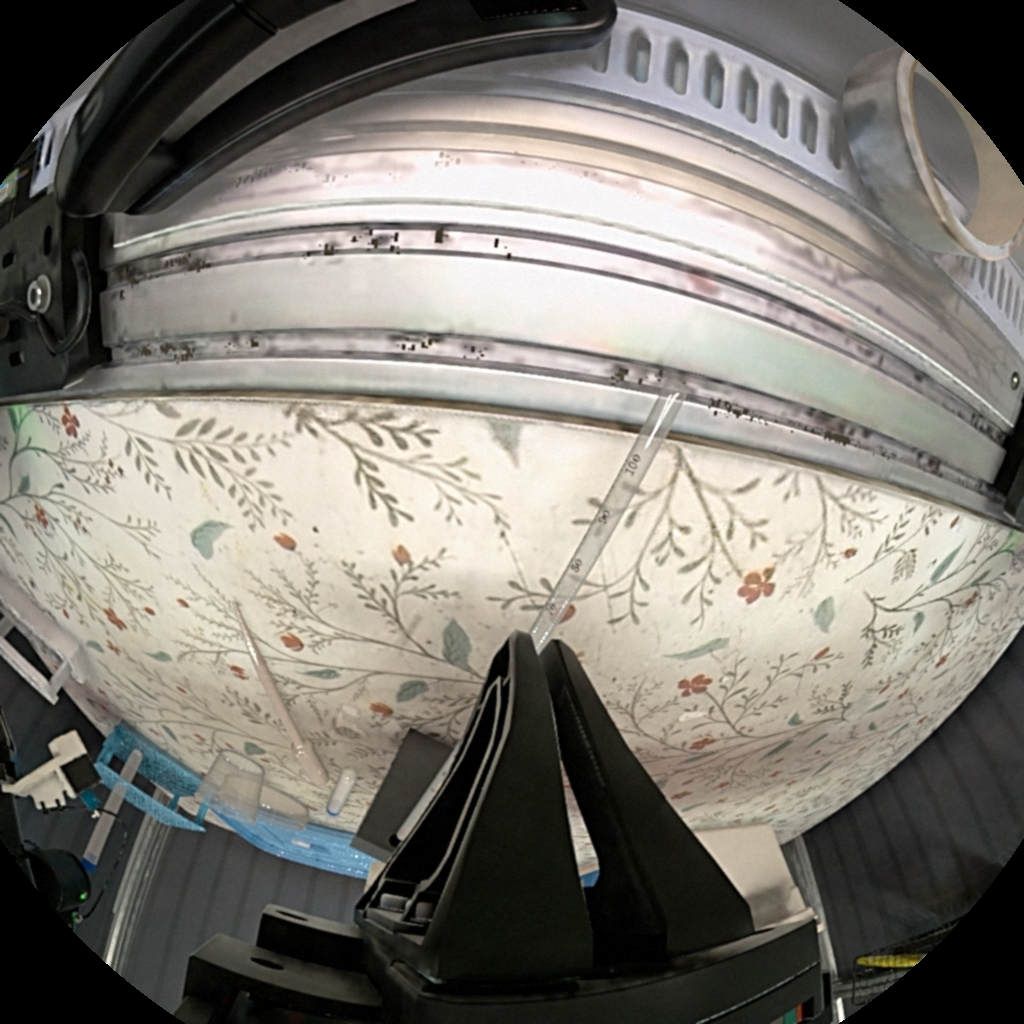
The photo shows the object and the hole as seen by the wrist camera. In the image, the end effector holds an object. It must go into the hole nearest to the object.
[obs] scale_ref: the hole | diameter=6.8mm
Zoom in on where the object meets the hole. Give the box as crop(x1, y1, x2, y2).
crop(350, 790, 450, 890)
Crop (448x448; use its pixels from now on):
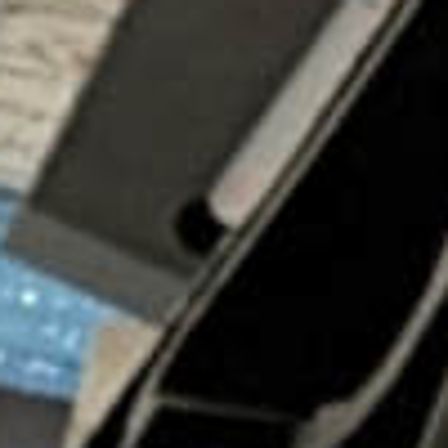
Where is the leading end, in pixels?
(231, 209)
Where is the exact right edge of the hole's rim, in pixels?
(241, 235)
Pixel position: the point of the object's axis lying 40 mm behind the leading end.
(343, 56)
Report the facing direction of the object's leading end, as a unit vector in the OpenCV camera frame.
[-0.42, 0.85, 0.31]
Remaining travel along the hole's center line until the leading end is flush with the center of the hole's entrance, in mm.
0.2 mm
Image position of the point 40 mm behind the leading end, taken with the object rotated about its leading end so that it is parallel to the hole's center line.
(329, 120)
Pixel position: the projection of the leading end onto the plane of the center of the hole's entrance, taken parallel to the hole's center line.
(230, 209)
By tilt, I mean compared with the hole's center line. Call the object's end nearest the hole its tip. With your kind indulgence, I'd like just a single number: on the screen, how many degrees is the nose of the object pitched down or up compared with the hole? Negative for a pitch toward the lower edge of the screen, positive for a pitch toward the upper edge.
-9°
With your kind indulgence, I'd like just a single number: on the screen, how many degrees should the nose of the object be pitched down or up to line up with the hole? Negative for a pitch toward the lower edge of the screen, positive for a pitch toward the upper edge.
+9°
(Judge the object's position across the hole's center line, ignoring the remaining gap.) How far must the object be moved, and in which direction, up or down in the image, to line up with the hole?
2.6 mm down
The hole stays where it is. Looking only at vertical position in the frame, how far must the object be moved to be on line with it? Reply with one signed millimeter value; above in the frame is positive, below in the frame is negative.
-2.6 mm
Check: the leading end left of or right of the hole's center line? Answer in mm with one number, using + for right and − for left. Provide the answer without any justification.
2.0
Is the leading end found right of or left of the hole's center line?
Right
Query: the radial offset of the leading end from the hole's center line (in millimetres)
3.3 mm
